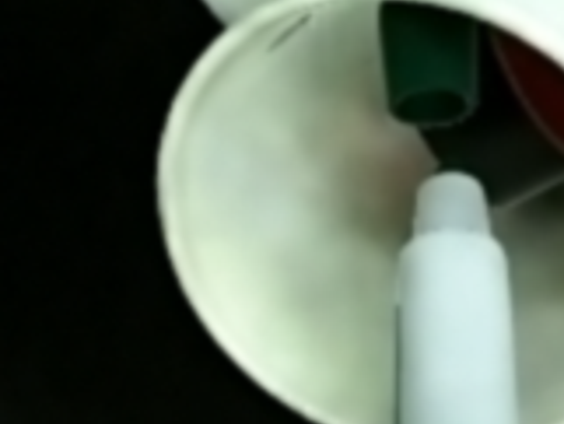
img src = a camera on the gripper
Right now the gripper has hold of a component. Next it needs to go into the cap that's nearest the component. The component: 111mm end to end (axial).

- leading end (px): [450, 161]
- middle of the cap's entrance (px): [432, 107]
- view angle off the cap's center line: 62 degrees
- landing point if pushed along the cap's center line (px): [448, 98]

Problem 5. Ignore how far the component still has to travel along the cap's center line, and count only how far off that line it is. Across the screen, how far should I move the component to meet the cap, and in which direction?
3 mm to the left

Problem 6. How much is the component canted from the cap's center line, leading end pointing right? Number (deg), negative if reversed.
+1

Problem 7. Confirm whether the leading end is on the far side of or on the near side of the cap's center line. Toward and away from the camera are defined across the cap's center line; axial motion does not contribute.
near side

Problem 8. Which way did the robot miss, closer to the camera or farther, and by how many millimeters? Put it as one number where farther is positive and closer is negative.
-4 mm

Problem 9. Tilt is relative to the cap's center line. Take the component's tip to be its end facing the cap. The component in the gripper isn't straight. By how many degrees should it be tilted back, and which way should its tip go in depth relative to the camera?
17°, tip toward the camera

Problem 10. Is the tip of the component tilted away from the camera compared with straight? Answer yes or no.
yes
